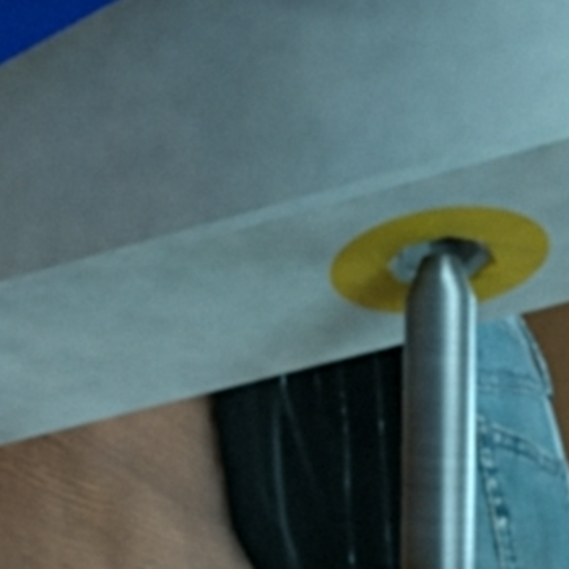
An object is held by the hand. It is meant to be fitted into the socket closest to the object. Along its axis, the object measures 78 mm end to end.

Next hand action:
Tilt the object's tail end 10.1 deg to the right and 15.1 deg nearer to the camera, pivoting on its leading end. Shift the object 4.6 mm further from the camera. Then guide it straight in.
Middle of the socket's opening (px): (440, 263)
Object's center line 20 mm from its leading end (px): (438, 433)
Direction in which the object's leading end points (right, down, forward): [0.00, -1.00, 0.05]
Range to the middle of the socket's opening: 13.2 cm
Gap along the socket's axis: 1.3 mm
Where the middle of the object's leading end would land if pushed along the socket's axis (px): (438, 245)
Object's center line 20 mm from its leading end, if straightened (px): (469, 422)
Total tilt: 18.1 deg
